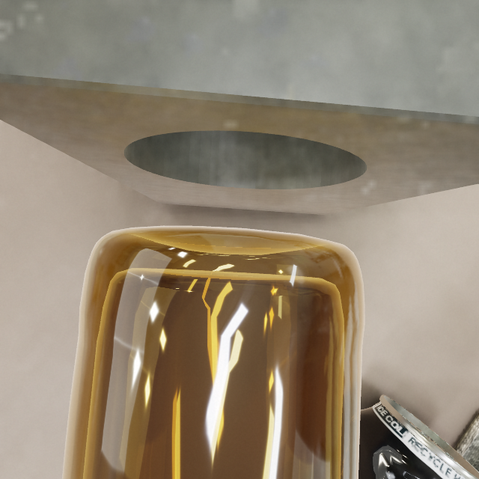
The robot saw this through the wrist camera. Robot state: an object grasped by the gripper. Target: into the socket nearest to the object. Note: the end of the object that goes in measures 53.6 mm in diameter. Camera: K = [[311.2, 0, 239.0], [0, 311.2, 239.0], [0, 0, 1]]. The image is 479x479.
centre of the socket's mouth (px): (243, 170)
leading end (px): (228, 239)
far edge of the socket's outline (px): (241, 188)
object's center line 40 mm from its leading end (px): (216, 439)
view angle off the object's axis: 85 degrees
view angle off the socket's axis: 78 degrees
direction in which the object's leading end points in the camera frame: [0.06, -0.99, 0.09]
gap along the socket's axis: 16.8 mm
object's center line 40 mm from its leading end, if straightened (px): (216, 428)
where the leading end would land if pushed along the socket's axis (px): (233, 160)

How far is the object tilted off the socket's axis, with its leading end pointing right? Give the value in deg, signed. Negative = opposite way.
0

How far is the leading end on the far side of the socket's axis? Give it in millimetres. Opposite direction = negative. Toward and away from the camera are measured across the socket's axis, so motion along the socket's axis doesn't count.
-9.3

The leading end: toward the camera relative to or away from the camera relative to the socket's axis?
toward

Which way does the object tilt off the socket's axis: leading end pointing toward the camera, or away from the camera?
away

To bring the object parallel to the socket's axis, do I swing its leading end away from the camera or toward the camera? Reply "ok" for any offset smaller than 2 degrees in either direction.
toward

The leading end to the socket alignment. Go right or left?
right

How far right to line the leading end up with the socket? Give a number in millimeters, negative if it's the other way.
2.4
